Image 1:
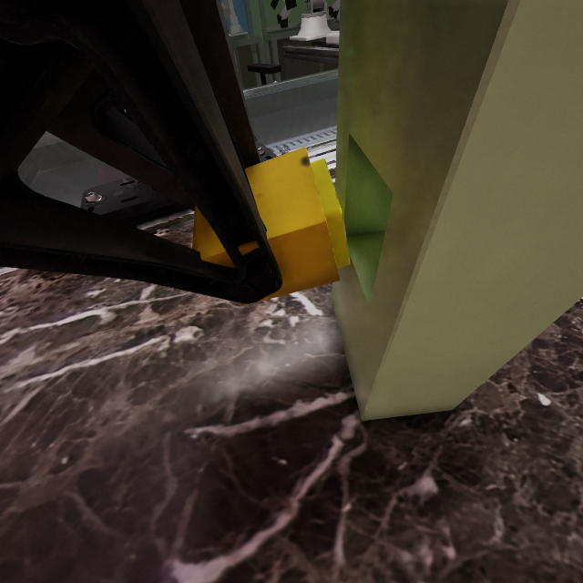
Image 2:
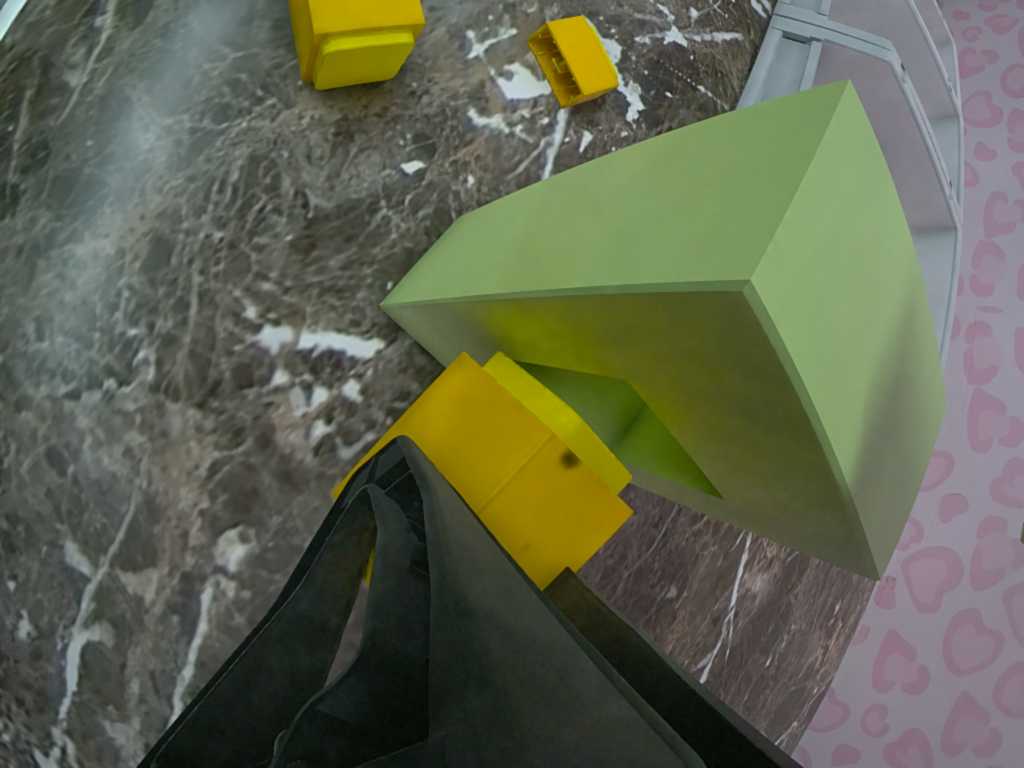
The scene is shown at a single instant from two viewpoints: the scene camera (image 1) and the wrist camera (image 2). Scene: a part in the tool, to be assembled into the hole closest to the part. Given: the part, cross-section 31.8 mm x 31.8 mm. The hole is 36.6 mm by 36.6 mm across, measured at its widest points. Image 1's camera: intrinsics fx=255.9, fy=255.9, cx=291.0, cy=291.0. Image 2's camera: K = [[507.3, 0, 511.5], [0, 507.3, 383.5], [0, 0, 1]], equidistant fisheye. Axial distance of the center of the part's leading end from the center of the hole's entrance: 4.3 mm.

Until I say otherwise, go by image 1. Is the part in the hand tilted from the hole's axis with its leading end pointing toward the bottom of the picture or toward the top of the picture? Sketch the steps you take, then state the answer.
Leading end at x=338, y=214
30 mm back along its center line: x=253, y=239
If it were straight, that would be at x=248, y=226
The difference has a component of 14.3 px toward the bottom of the picture
At about 3.02 px/mm, that's 14.3 / 3.02 = 4.7 mm
Its tail end leans asin(4.7 / 30) = 9° that way, so its leading end points toward the top of the picture
Answer: Up
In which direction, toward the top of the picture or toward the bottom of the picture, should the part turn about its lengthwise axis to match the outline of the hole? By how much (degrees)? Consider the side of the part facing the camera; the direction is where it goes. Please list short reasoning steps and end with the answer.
Across its leading end, its midline runs from x=329, y=186 to x=347, y=245
Matched to the hole, that would run from x=331, y=194 to x=346, y=238
So it's rolled about 14° toward the bottom of the picture
Answer: Up, 14°
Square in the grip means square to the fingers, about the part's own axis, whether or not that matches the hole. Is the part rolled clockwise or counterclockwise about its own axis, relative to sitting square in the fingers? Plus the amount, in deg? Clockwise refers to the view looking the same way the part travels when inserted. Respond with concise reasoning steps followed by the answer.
Across its leading end, its midline runs from x=329, y=186 to x=347, y=245
Square in the fingers, that would run from x=331, y=193 to x=346, y=239
So it's rolled about 13° clockwise
Answer: Clockwise, 13°
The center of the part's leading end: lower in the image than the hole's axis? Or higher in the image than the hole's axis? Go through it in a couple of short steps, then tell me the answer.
Leading end at x=338, y=214, hole at x=359, y=222
Gap along the axis ≈ 4.3 mm
Pushed straight in, it lands at x=351, y=212
Its miss has a component of 10.8 px toward the top of the picture
Scale that way ≈ 3.31 px/mm
Offset = 10.8 / 3.31 = 3.3 mm
Answer: Higher
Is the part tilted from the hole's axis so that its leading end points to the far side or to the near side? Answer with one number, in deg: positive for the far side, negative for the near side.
-7
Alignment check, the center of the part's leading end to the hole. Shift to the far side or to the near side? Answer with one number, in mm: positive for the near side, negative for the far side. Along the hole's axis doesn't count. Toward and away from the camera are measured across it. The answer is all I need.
9.4
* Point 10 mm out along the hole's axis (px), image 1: x=326, y=226
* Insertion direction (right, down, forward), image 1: [0.99, -0.13, -0.02]
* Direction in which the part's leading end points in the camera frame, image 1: [0.95, -0.25, -0.18]
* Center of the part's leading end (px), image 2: x=566, y=414
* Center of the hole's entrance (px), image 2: x=615, y=427
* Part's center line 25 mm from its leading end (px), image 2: x=474, y=509
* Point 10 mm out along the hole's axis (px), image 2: x=586, y=469
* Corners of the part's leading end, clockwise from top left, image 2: x=493, y=345, x=574, y=409, x=638, y=482, x=561, y=417
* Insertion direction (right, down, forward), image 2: [0.60, -0.77, 0.21]
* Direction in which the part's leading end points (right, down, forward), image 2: [0.69, -0.72, 0.04]
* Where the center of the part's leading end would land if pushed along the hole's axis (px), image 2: x=579, y=395
